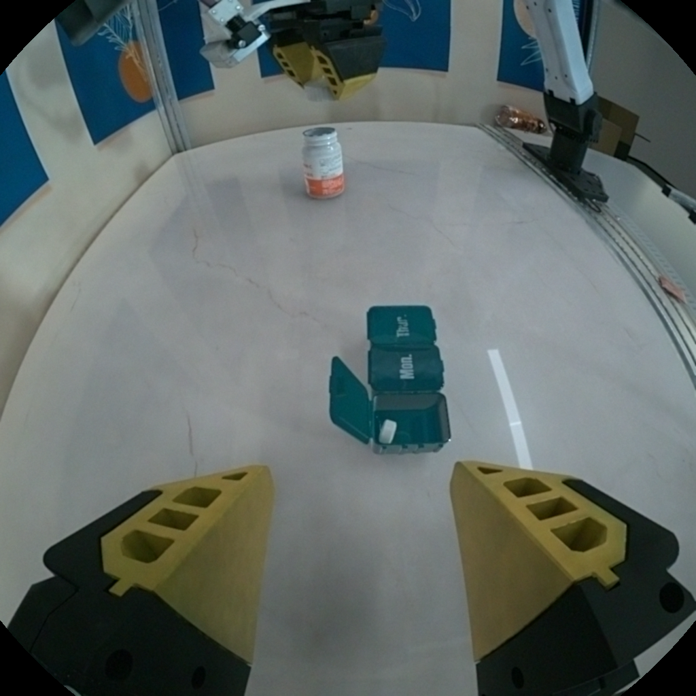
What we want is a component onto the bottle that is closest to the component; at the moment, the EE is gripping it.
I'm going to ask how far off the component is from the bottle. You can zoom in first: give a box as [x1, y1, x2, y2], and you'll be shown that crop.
[300, 60, 400, 160]
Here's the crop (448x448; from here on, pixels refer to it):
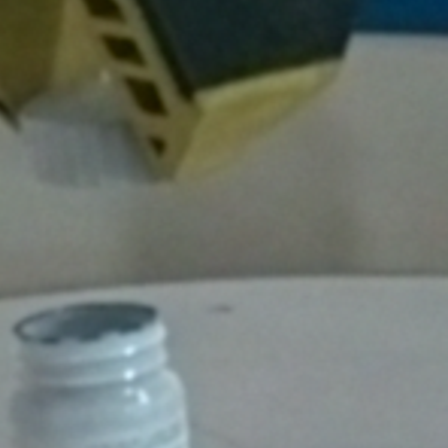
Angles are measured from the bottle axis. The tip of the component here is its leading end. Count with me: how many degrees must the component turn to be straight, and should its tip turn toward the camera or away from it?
9 degrees, toward the camera.
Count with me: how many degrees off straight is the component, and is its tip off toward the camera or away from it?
9 degrees, away from the camera.
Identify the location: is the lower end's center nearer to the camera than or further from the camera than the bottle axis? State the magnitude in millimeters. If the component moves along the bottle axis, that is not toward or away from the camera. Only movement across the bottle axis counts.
Hard to tell from this view: somewhere between 30.0 mm nearer and 17.0 mm nearer. I'd look again from closer, or from another side.
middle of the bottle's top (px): (85, 319)
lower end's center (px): (124, 160)
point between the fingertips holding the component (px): (127, 167)
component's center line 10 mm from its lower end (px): (121, 120)
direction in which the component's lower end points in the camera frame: [0.03, 0.43, 0.90]
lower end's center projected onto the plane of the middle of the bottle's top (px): (140, 335)
